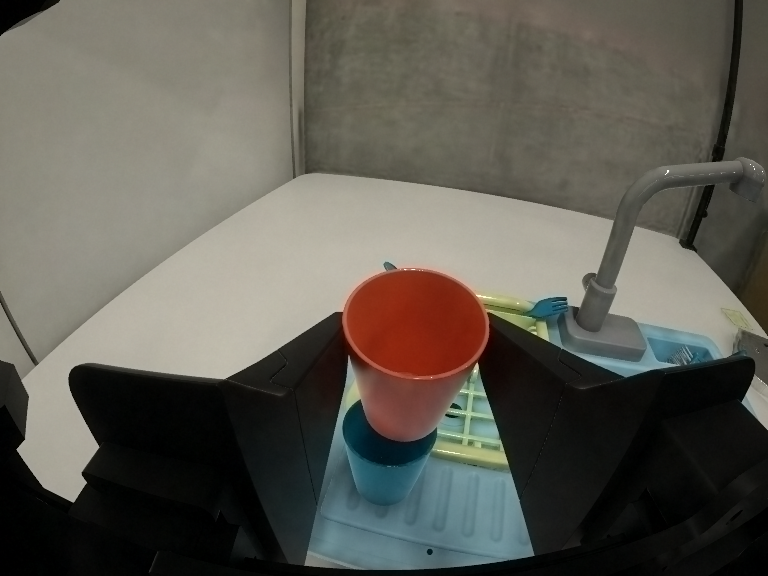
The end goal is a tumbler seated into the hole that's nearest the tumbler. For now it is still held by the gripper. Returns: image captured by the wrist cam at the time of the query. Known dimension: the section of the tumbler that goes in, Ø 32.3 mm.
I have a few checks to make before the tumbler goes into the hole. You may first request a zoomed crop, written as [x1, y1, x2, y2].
[220, 180, 580, 540]
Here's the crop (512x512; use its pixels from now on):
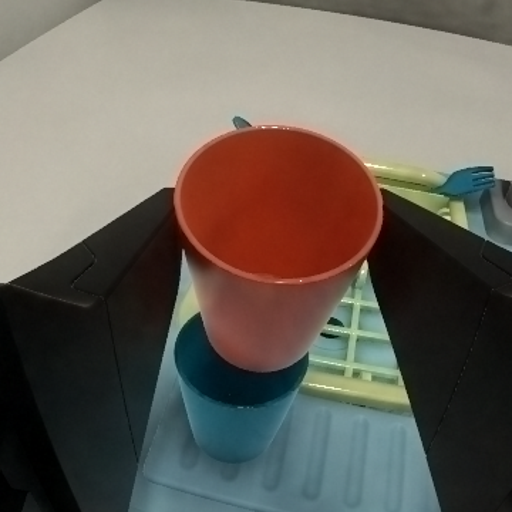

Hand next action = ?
Tilt the tumbler's top 11° away from the camera, pivoting on its lower end. Shift the tumbler 4.5 mm left and 1.9 mm away from the camera. Then guide it straight in.

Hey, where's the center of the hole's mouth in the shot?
(241, 350)

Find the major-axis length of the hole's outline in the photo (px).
127

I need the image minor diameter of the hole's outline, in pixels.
101

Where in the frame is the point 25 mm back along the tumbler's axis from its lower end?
(268, 272)

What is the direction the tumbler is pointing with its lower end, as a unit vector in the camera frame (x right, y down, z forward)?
[-0.03, 0.72, 0.69]

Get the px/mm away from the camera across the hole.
2.7

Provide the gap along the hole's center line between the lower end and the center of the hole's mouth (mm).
17.6

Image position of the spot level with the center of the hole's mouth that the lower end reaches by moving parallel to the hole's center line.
(256, 357)

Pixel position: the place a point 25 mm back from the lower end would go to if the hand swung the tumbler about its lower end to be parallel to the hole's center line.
(269, 257)

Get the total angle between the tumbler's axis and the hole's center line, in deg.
11
